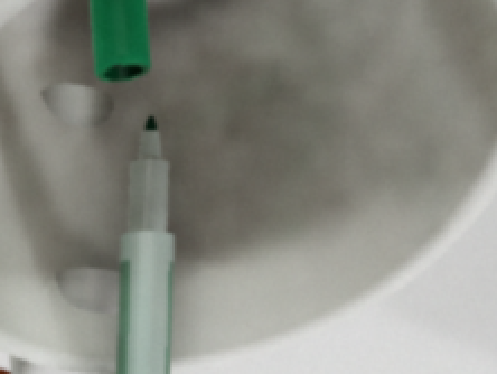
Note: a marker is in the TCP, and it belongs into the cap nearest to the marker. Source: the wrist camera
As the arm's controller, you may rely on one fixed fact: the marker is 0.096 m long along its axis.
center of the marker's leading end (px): (151, 115)
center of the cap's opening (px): (123, 72)
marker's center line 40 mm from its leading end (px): (143, 337)
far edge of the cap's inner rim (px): (124, 79)
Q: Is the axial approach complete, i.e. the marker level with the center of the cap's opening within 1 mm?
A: no
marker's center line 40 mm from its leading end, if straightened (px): (167, 337)
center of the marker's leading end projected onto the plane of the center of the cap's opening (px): (147, 69)
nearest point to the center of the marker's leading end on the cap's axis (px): (126, 119)
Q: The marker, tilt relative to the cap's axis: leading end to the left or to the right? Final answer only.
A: right
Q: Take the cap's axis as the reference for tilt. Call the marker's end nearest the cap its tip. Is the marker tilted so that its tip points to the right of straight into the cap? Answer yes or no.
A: yes
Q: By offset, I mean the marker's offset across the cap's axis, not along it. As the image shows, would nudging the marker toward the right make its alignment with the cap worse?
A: Yes
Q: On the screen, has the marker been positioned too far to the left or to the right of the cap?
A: It has been positioned too far to the right.
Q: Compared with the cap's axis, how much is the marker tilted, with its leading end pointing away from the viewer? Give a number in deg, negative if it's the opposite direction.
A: 1
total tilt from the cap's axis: 6 deg
